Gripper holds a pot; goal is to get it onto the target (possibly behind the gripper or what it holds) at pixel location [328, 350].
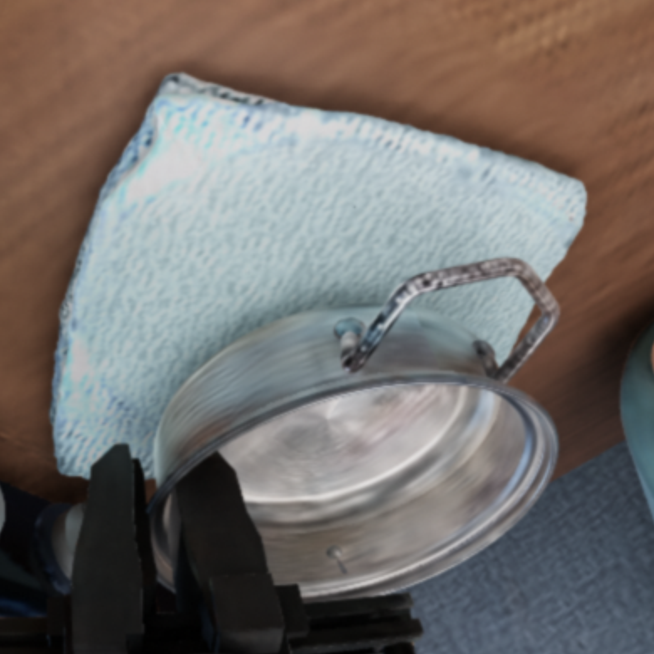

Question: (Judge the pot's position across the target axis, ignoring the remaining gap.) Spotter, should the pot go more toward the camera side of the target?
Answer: Yes

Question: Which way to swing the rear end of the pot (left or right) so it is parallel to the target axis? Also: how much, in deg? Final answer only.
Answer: right, 3 degrees

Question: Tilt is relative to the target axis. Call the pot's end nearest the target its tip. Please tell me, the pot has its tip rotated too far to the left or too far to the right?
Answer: Too far to the right.

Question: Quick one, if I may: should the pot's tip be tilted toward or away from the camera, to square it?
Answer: Toward

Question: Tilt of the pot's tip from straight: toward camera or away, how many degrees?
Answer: Away, 2°

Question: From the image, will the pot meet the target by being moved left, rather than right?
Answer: No

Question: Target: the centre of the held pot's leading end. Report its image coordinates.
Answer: (326, 417)

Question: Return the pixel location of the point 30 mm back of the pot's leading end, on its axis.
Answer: (355, 515)

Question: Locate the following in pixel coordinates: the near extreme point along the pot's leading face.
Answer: (283, 312)

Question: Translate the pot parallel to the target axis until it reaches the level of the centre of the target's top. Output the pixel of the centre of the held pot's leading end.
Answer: (318, 394)

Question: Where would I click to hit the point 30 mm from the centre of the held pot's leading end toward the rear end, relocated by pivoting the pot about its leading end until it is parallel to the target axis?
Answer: (362, 515)
